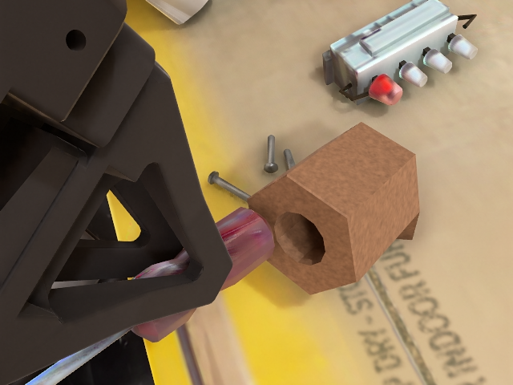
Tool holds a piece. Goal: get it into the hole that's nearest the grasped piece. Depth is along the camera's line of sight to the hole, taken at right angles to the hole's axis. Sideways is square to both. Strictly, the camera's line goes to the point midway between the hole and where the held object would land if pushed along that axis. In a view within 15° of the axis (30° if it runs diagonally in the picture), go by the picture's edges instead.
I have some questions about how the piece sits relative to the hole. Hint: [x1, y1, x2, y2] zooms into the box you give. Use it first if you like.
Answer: [180, 130, 380, 330]
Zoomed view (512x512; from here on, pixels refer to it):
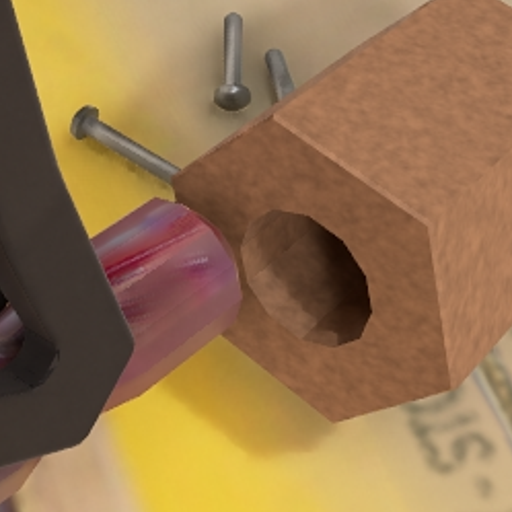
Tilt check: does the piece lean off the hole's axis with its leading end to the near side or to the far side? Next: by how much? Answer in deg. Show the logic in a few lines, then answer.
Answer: Leading end at x=205, y=249
10 mm back along its center line: x=154, y=286
If it were straight, that would be at x=159, y=285
The difference has a component of 4.3 px to the far side
At about 4.33 px/mm, that's 4.3 / 4.33 = 1.0 mm
Its tail end leans asin(1.0 / 10) = 6° that way, so its leading end points to the near side
So: Near side, 6 deg
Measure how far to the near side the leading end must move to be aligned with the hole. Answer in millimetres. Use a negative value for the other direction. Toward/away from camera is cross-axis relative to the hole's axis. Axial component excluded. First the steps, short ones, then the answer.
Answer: Leading end at x=205, y=249, hole at x=304, y=279
Gap along the axis ≈ 3.7 mm
Pushed straight in, it lands at x=222, y=237
Its miss has a component of 36.1 px to the far side
Scale that way ≈ 4.63 px/mm
Offset = 36.1 / 4.63 = 7.8 mm
So: 7.8
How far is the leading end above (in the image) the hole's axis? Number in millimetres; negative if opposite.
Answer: 11.8
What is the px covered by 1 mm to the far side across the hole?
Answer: 4.8
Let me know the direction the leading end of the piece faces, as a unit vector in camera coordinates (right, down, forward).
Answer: [0.69, -0.45, 0.56]
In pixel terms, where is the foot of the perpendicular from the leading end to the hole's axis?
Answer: x=288, y=293
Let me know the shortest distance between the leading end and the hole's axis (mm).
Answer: 14.1 mm
